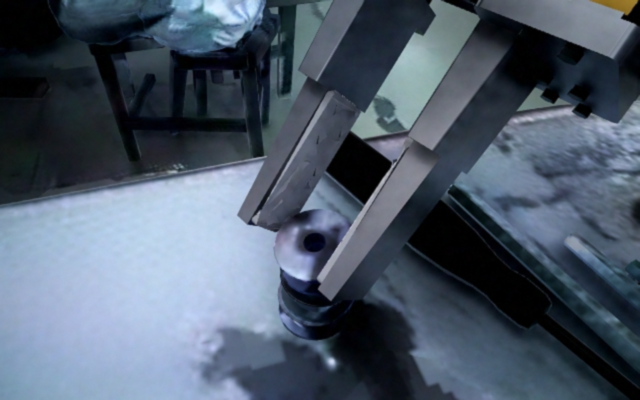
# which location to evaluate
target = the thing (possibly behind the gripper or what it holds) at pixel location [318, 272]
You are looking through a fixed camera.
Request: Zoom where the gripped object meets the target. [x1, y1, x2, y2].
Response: [250, 200, 390, 340]
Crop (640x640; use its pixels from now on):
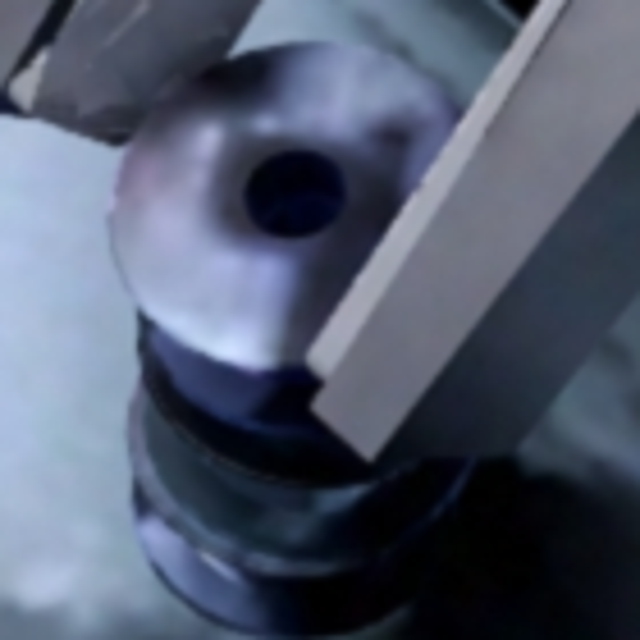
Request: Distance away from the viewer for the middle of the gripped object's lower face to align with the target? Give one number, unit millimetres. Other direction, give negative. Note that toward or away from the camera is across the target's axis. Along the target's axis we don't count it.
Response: -0.5
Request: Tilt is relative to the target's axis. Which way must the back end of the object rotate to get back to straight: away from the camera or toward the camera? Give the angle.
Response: Away from the camera, 7°
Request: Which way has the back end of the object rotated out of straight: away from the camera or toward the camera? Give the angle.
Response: Toward the camera, 7°
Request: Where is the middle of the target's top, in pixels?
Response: (315, 331)
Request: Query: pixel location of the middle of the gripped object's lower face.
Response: (315, 272)
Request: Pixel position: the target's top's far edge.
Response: (320, 192)
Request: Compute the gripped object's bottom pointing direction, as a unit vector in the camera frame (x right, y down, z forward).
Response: [0.12, 0.60, 0.79]
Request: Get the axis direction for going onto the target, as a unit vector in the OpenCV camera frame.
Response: [-0.02, 0.70, 0.72]
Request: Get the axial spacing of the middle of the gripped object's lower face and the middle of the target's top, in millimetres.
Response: 5.4 mm
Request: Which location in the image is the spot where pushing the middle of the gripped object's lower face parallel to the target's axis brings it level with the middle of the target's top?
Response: (313, 325)
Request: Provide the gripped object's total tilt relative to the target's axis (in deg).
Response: 11°
